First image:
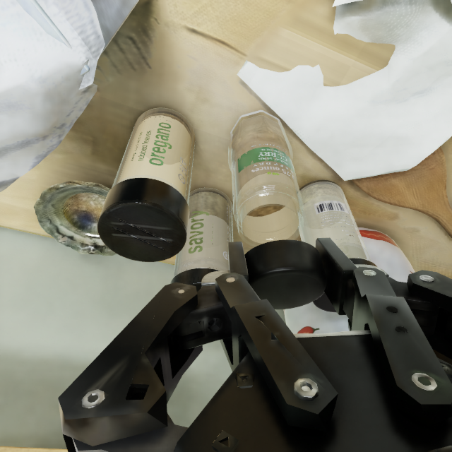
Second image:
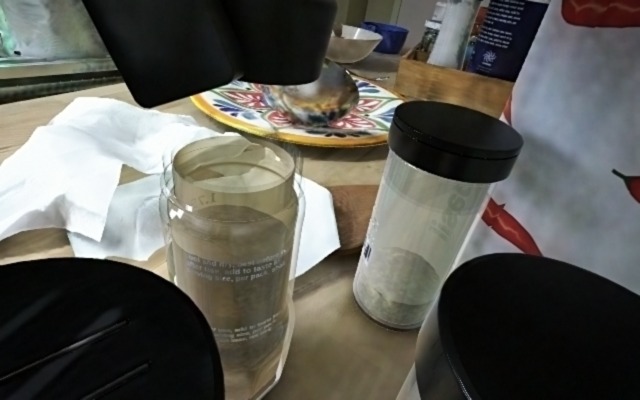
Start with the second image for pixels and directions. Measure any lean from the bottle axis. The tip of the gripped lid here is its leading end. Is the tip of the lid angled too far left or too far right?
Too far left
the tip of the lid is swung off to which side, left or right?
left
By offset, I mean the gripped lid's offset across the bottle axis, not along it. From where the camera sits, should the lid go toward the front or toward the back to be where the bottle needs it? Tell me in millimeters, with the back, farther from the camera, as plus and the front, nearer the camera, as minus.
-1.9 mm
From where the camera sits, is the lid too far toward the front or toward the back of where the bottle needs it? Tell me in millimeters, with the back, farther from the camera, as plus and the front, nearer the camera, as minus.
+1.9 mm
